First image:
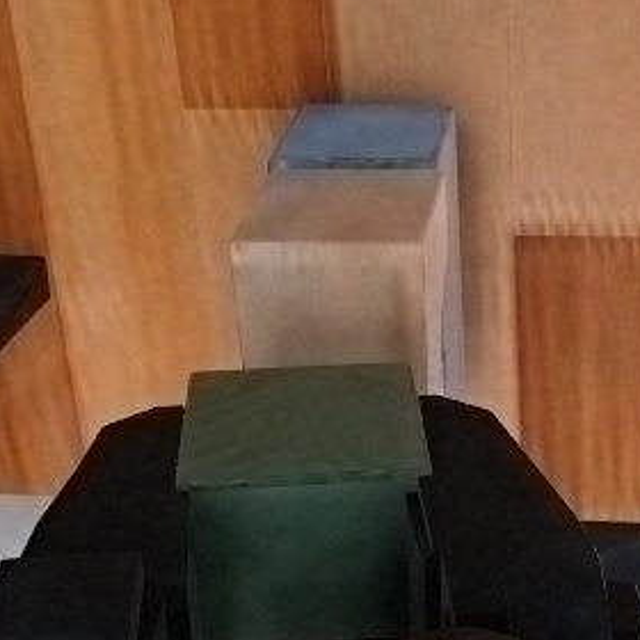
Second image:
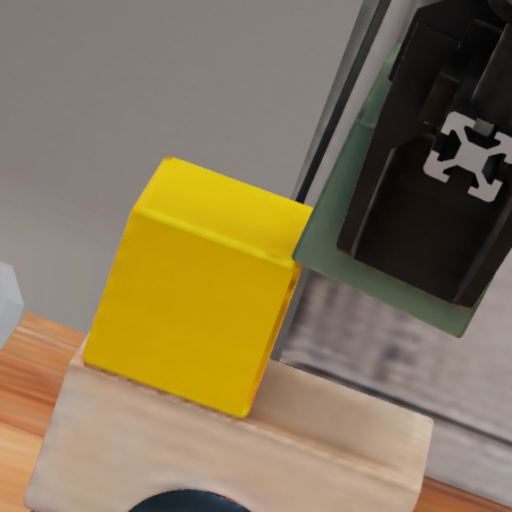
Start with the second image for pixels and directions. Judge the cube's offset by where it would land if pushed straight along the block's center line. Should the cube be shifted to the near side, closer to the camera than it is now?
No

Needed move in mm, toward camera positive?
-3 mm

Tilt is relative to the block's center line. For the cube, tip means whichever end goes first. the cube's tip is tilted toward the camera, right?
no

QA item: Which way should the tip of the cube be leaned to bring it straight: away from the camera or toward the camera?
The tip should be leaned 13° toward the camera.

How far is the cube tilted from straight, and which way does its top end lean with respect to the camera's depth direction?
13 degrees, top end toward the camera

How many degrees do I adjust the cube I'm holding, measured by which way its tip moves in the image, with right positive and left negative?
4°

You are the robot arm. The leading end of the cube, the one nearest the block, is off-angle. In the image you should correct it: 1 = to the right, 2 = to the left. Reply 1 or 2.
1

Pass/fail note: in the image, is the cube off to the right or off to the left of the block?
Off to the left

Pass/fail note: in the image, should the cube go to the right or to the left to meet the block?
To the right

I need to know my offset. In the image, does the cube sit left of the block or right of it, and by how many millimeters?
Left of it, 2 mm

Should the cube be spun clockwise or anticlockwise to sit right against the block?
anticlockwise
